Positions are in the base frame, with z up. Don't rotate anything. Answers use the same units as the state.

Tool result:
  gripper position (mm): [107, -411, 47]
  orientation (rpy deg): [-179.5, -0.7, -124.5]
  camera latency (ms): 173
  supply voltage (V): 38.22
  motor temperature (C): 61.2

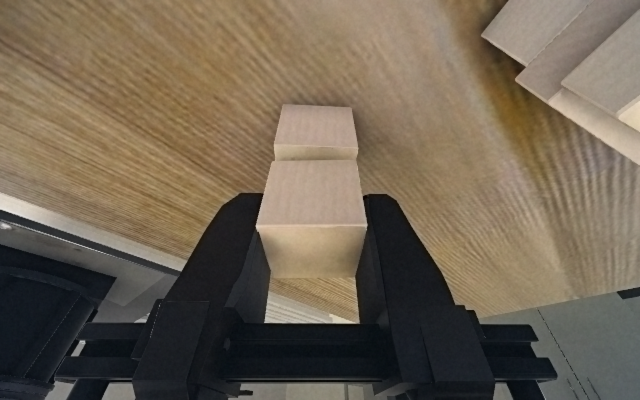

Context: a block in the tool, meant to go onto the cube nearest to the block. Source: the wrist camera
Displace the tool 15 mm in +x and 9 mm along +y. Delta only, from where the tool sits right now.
[15, 9, 0]

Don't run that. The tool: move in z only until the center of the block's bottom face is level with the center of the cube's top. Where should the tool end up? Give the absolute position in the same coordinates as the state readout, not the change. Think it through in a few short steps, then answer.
Now at [107, -411, 47]
Move by [0, 0, -4]
x: 107 + 0 = 107
y: -411 + 0 = -411
z: 47 - 4 = 43
=> [107, -411, 43]
